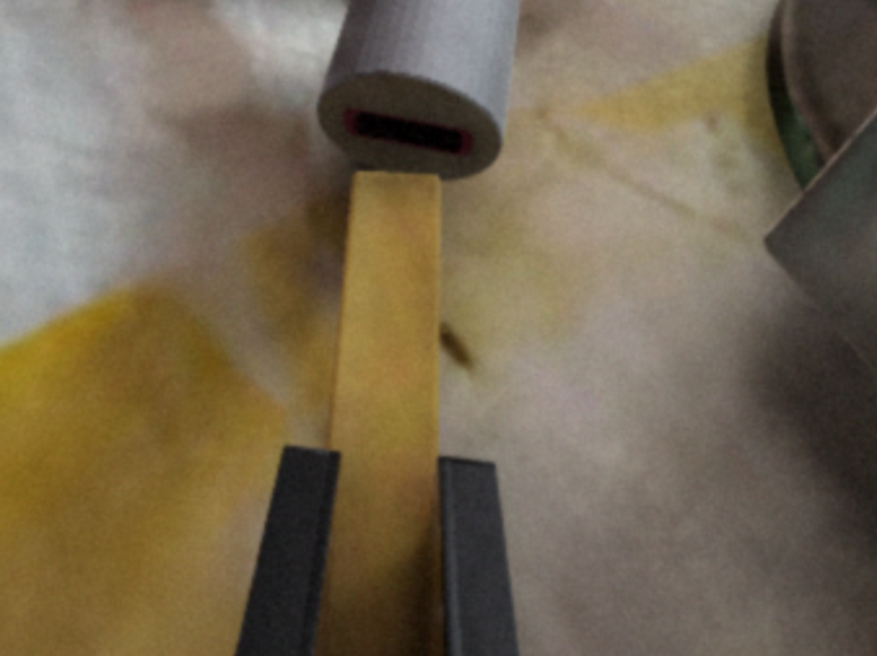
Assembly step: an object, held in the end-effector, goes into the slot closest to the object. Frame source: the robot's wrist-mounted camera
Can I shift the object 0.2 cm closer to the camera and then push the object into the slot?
No. That move goes the wrong way. Swing the object's tail end 9° left and 8° closer to the camera, pivoting on its leading end. Roll it 3° counterclockwise, as seen from its tail end. Move the object 0.2 cm farther from the camera. Then slide it straight in.
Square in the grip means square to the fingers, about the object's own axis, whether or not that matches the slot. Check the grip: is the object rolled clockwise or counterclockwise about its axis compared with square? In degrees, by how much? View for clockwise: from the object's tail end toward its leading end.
0°
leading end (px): (396, 173)
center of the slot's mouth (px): (406, 132)
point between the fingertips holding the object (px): (380, 539)
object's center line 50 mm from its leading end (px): (374, 599)
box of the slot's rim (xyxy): [353, 110, 463, 153]
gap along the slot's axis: 0.9 cm
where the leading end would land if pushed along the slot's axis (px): (407, 126)
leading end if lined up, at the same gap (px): (396, 179)
